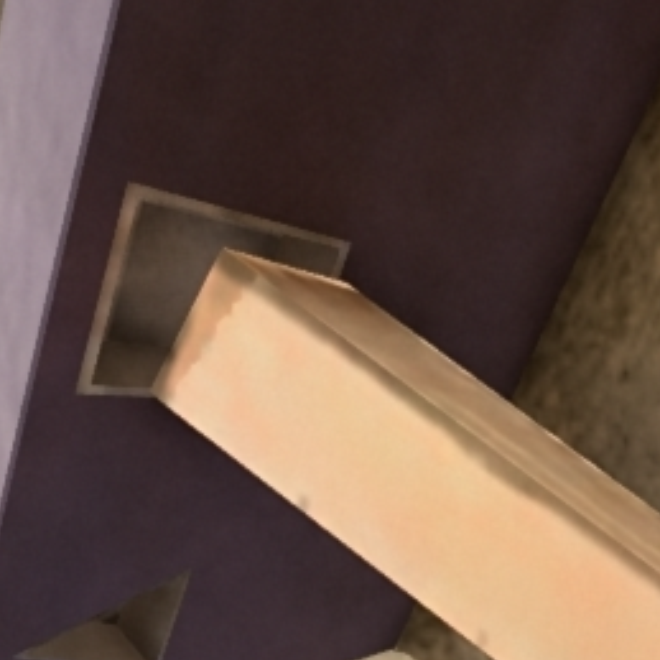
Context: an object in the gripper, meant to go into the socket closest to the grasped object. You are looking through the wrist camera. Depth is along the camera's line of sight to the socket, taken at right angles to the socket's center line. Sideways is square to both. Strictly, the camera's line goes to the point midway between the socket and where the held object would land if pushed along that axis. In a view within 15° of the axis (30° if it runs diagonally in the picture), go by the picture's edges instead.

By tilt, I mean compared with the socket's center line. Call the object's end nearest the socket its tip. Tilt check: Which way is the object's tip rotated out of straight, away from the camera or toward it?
The tip is rotated 11° toward the camera.

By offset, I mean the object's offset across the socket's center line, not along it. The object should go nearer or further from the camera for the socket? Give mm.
Nearer, 2.9 mm.

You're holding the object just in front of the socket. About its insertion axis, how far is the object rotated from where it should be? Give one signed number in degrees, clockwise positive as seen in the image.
+8°

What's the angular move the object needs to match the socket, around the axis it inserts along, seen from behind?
8 degrees counterclockwise

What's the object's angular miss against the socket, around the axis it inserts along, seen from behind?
8 degrees clockwise
